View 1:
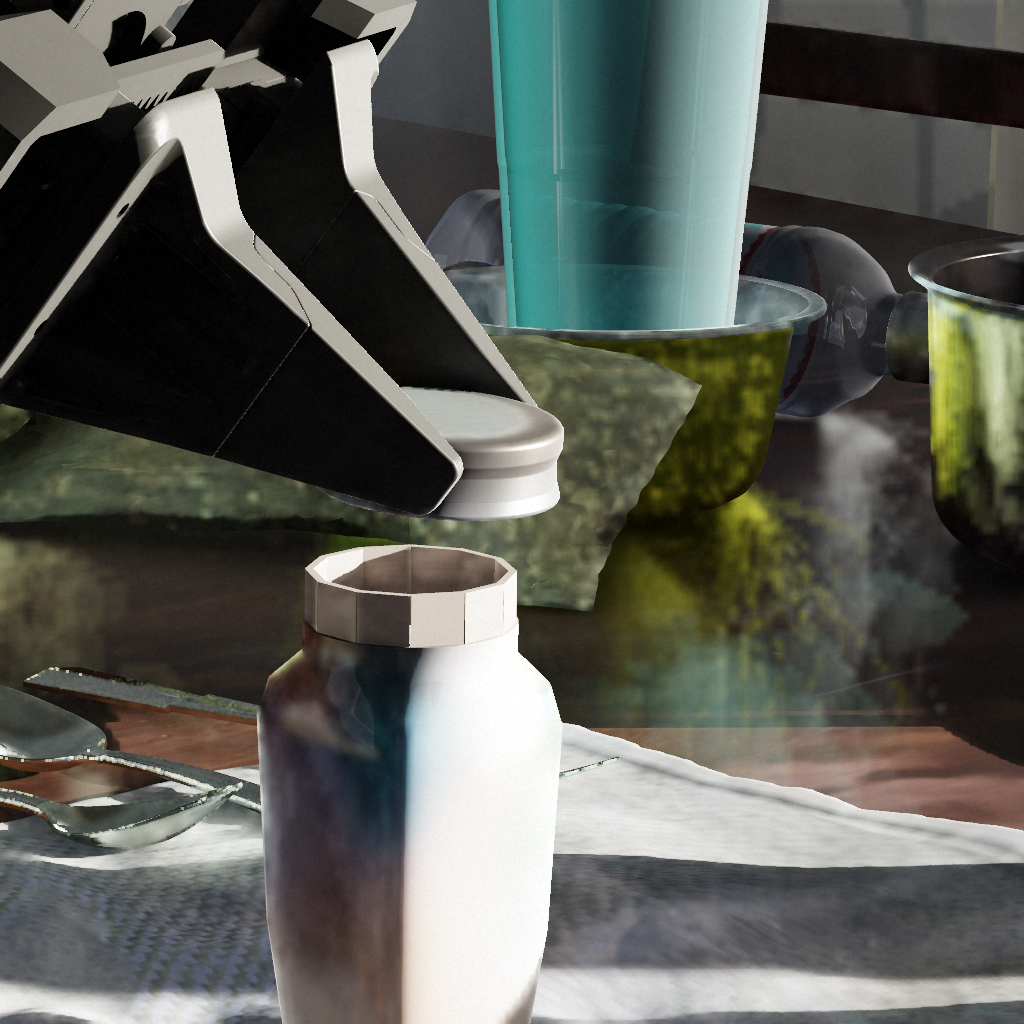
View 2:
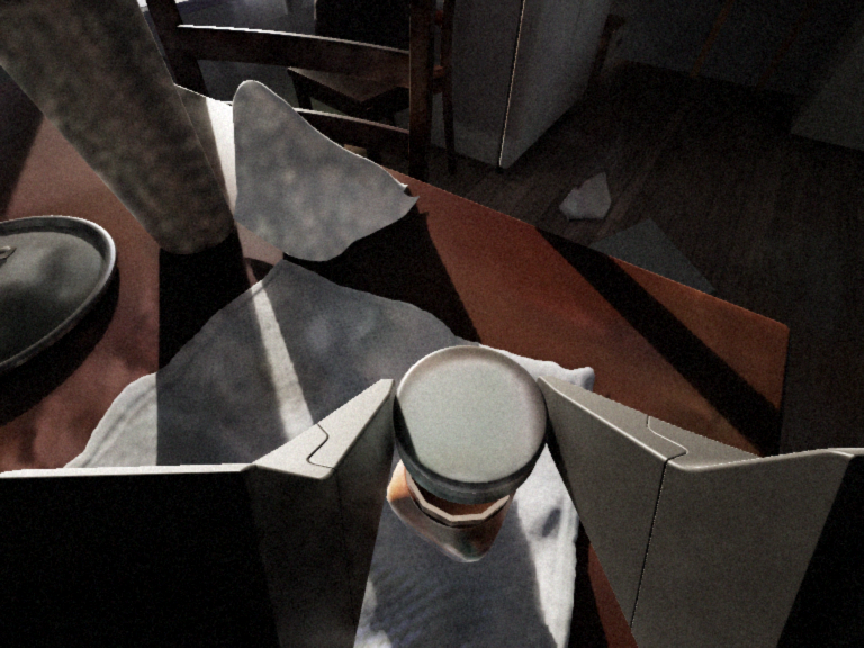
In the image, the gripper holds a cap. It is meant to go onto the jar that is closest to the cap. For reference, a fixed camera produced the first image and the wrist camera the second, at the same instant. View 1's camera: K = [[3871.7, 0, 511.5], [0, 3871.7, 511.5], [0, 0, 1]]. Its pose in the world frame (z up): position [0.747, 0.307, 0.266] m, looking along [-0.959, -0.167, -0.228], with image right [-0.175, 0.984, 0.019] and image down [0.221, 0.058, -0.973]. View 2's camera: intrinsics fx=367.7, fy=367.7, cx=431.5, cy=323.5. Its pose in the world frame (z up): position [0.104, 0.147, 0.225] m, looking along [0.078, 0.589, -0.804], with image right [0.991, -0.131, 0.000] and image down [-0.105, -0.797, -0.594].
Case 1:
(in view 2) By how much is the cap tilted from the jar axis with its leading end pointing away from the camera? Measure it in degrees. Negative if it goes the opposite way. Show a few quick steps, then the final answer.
Leading end at [466, 427]
10 mm back along its center line: [469, 411]
If it were straight, that would be at [469, 413]
The difference has a component of 2.5 px further from the camera
At about 3.46 px/mm, that's 2.5 / 3.46 = 0.7 mm
Its back end leans asin(0.7 / 10) = 4° that way, so its leading end points nearer to the camera
So: -4
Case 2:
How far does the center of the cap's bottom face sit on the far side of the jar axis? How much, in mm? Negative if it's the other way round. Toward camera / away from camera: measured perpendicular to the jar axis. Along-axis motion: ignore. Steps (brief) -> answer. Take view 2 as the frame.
View 2: leading end at [466, 427], jar at [460, 458]
View 1: leading end at [435, 488], jar at [411, 569]
Let g be the gap along the axis, d the offset away from view 2's camera, and s the offset to the right in view 2
s ≈ -0.1 mm
In view 2 it looks 8.8 mm out along the axis: 0.29 g + 0.96 d = 8.8
In view 1 it looks 13.8 mm out along the axis: 0.97 g - 0.13 d - 0.2 s = 13.8
Solving: g = 14.8 mm, d = 4.7 mm
So: +4.7
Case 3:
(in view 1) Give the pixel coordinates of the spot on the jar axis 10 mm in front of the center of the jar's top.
[411, 512]
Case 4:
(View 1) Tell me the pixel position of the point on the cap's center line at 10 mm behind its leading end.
[440, 431]
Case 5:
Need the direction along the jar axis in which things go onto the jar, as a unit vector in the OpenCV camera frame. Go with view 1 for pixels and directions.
[-0.02, 0.97, 0.23]
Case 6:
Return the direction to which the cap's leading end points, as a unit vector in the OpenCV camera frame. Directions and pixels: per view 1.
[-0.09, 0.96, 0.25]
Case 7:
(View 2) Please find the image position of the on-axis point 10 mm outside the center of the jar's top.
[462, 448]
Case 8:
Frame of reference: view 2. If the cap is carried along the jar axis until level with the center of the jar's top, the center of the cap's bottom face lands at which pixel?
[463, 444]
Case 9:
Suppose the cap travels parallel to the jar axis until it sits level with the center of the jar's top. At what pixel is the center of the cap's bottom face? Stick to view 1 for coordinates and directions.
[434, 573]
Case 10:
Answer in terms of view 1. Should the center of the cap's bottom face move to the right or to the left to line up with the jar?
Left
